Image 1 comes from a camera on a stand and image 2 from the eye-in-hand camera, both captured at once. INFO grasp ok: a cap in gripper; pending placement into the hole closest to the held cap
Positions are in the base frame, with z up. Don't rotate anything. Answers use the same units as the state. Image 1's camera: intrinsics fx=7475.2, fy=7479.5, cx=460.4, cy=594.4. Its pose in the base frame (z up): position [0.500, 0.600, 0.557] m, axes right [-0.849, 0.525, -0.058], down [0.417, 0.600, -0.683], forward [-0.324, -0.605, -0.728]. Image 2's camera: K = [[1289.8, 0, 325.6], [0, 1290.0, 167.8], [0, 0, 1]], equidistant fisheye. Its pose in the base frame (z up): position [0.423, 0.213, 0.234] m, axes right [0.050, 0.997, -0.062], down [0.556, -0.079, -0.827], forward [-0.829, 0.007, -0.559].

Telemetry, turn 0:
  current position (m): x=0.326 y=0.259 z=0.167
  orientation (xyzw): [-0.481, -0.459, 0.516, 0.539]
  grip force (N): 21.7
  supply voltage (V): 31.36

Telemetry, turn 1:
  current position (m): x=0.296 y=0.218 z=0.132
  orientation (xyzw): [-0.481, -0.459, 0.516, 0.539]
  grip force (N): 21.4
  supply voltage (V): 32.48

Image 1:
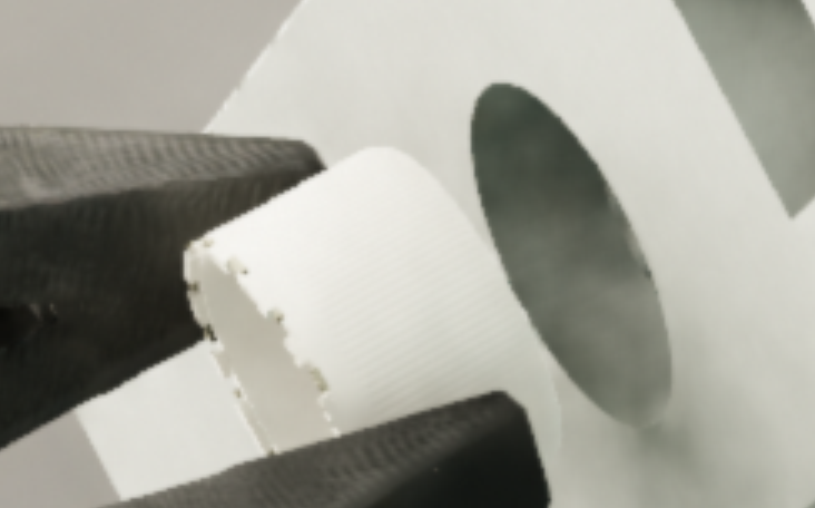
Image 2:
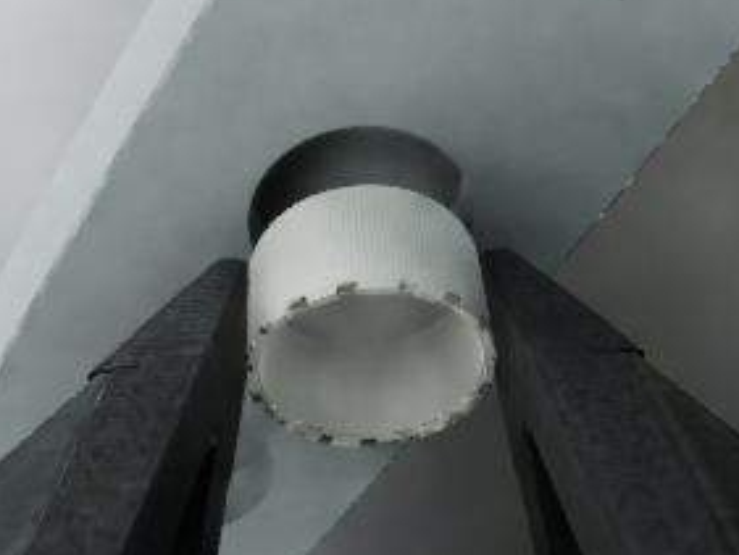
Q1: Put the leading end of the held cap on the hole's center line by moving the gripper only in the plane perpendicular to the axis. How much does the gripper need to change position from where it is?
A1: x=0.000 y=0.000 z=0.000
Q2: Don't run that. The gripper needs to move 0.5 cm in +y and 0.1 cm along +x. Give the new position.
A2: x=0.297 y=0.223 z=0.132
